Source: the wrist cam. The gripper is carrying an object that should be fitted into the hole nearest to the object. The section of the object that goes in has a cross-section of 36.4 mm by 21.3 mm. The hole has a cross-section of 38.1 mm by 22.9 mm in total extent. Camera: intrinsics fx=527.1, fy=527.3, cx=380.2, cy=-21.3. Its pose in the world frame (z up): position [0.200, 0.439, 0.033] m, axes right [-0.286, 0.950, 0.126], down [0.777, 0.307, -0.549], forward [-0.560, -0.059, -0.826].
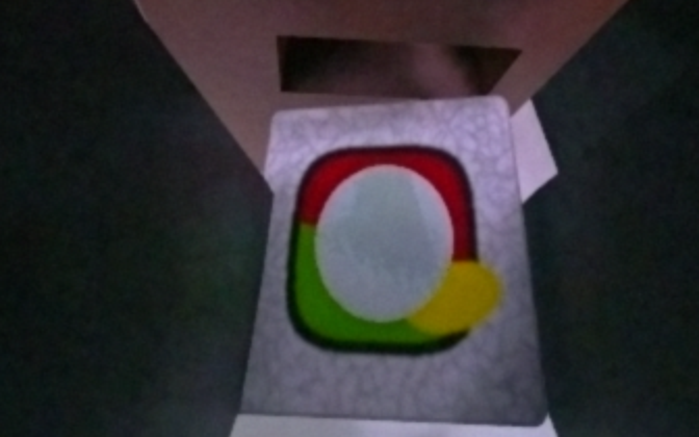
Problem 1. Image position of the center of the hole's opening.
x=392, y=72
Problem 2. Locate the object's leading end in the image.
x=396, y=125
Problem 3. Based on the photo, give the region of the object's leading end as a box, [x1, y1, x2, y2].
[271, 93, 508, 149]
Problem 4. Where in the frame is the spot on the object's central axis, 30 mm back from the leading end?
x=398, y=344
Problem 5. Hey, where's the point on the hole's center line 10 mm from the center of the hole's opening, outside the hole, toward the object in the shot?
x=393, y=131
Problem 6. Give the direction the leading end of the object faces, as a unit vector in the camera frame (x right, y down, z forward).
[0.01, -0.83, 0.56]
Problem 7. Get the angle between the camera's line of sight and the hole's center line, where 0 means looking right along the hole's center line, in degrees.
66 degrees
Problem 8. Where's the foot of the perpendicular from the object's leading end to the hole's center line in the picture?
x=393, y=118
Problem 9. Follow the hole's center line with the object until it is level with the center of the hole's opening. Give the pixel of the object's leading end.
x=396, y=80
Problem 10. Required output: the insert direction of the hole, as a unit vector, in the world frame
[-0.96, -0.29, 0.00]
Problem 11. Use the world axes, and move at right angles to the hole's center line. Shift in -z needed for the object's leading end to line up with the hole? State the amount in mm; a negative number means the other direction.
-3.4
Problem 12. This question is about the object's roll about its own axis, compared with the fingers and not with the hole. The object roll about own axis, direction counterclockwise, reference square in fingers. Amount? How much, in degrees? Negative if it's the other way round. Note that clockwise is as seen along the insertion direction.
13
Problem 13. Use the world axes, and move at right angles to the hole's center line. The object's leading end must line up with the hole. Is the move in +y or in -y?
-y
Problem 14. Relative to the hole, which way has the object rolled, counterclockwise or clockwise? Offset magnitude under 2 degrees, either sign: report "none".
counterclockwise
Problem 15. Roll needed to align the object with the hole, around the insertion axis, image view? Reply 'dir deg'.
cw 19
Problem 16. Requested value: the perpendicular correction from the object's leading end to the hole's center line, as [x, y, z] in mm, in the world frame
[0.3, -1.1, 3.4]
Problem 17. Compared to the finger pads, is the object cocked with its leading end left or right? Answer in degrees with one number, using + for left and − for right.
1
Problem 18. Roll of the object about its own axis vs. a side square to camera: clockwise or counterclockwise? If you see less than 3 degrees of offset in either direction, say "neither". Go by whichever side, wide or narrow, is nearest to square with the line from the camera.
counterclockwise
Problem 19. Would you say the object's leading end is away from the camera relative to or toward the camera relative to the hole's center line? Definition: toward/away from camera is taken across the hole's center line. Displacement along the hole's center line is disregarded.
away
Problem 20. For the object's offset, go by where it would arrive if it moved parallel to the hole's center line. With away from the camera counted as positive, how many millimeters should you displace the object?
-3.5 mm
